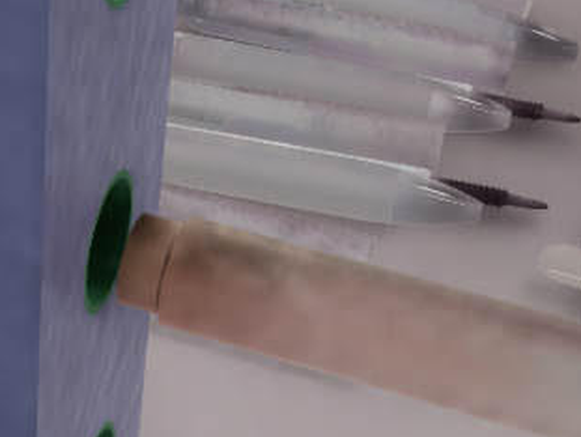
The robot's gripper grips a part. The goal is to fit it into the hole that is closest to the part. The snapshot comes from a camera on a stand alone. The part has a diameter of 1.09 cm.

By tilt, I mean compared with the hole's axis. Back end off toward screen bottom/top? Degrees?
Toward screen bottom, 2°
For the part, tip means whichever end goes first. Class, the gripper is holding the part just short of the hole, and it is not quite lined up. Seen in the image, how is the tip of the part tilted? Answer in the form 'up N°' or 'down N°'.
up 2°
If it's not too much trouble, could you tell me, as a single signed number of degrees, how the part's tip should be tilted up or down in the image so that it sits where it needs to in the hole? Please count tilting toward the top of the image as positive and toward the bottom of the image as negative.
-2°
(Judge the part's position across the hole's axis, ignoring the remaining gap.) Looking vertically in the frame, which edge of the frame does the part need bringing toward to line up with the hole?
The top edge
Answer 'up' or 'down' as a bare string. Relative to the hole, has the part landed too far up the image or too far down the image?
down
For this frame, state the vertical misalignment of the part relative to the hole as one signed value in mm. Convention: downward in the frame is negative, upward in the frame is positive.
-1.0 mm
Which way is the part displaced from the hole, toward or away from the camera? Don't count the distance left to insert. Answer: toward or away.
away
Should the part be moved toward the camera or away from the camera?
toward the camera
